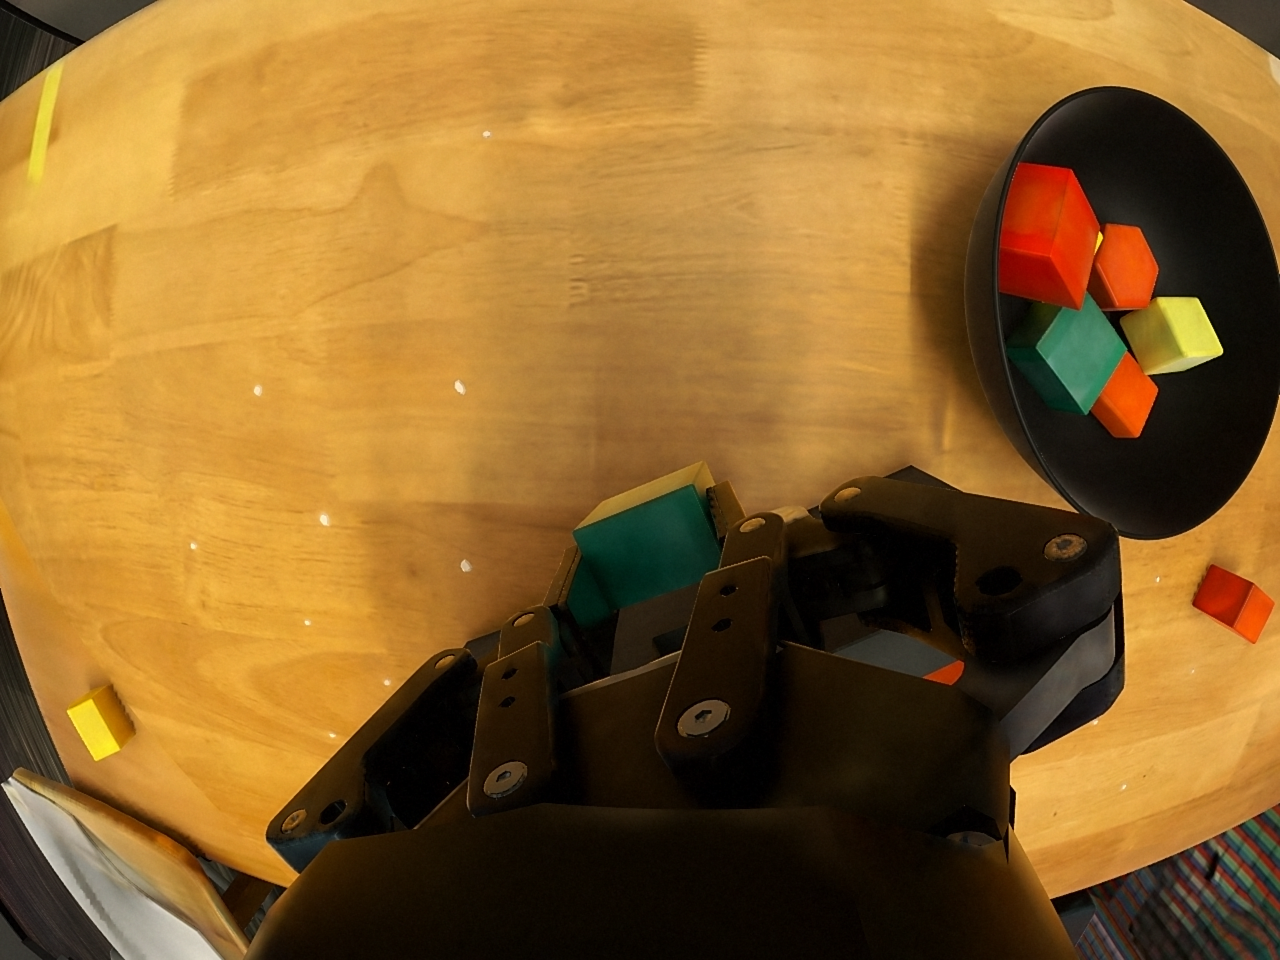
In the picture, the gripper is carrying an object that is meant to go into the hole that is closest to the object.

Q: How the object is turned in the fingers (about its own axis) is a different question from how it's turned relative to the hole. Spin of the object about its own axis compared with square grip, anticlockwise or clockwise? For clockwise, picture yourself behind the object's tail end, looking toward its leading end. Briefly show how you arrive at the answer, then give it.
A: Across its leading end, its midline runs from (621, 590) to (734, 550)
Square in the fingers, that would run from (620, 593) to (733, 547)
So it's rolled about 8° clockwise
Answer: Clockwise
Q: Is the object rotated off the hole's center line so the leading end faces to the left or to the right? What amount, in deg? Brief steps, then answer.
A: Leading end at (676, 571)
20 mm back along its center line: (646, 506)
If it were straight, that would be at (647, 506)
The difference has a component of 0.4 px to the left
At about 3.73 px/mm, that's 0.4 / 3.73 = 0.1 mm
Its tail end leans asin(0.1 / 20) = 0° that way
Answer: 0°
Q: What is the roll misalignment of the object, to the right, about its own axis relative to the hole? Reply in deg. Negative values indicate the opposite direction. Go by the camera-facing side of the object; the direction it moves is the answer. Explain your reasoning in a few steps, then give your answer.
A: Across its leading end, its midline runs from (621, 590) to (734, 550)
Matched to the hole, that would run from (620, 593) to (733, 547)
So it's rolled about 8° to the left
Answer: -8
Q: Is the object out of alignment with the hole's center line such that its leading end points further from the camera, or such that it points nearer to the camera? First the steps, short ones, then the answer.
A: If it were straight, the object would be seen about 71° from end-on
It's seen about 74° from end-on
Its tail end leans 74 - 71 = 3° further from the camera, so its leading end points nearer to the camera
Answer: Nearer
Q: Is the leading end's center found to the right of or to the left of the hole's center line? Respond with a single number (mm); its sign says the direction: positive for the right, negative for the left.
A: 0.0
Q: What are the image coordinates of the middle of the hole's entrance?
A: (707, 641)
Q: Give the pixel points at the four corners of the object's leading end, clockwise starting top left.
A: (633, 571), (737, 532), (730, 571), (607, 613)
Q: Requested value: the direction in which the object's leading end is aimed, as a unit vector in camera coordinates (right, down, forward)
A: [0.41, 0.90, 0.12]
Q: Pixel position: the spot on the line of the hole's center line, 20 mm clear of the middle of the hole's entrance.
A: (681, 583)
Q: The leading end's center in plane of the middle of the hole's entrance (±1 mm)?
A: No
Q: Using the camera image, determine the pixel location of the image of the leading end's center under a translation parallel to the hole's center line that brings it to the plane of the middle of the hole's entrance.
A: (708, 643)
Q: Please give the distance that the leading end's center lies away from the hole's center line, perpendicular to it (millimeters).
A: 1.0 mm
